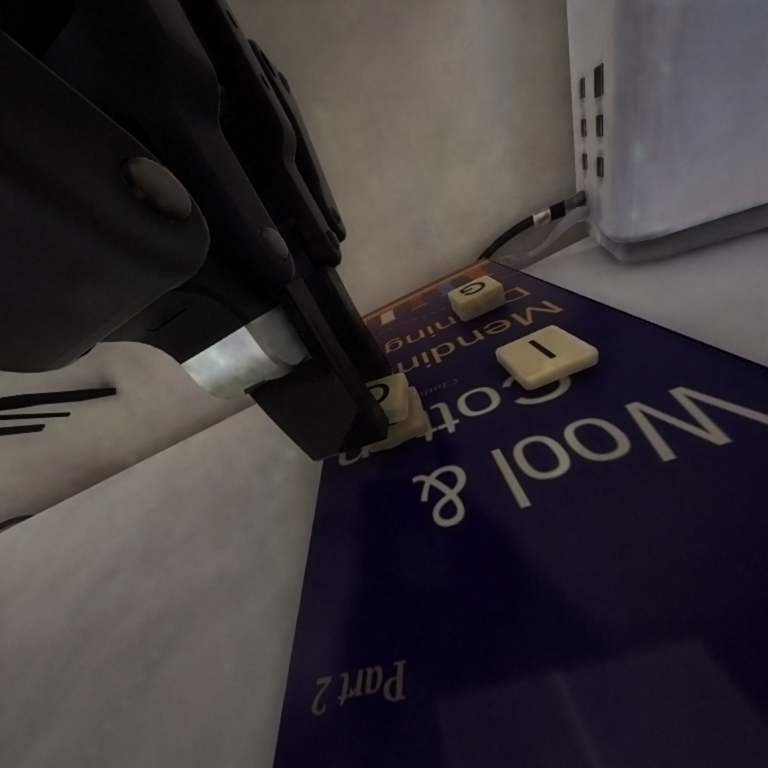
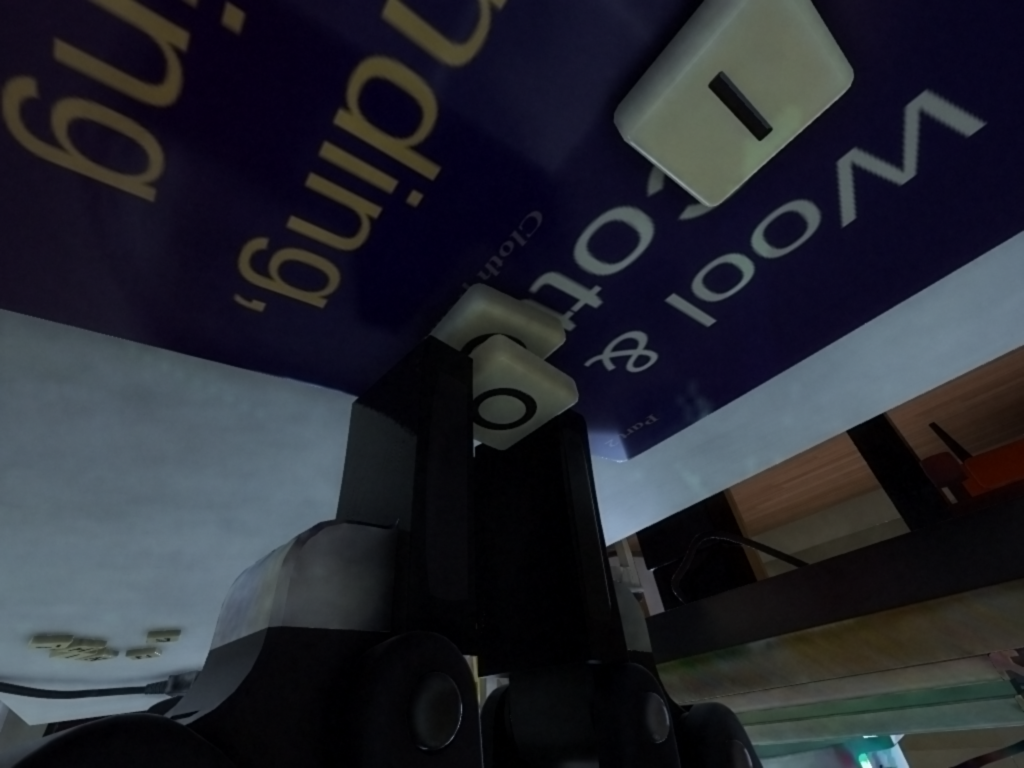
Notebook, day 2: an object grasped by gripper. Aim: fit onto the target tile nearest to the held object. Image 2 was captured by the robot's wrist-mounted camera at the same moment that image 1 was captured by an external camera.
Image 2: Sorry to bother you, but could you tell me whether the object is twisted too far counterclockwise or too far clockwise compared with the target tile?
Clockwise

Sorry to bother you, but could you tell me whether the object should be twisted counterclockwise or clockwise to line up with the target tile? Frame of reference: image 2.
Counterclockwise

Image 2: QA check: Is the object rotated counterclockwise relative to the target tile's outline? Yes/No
No

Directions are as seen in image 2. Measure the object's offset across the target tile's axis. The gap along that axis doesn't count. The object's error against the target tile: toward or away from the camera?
Away

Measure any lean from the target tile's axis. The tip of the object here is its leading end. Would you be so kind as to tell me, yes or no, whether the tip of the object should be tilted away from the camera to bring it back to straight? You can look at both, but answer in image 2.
No
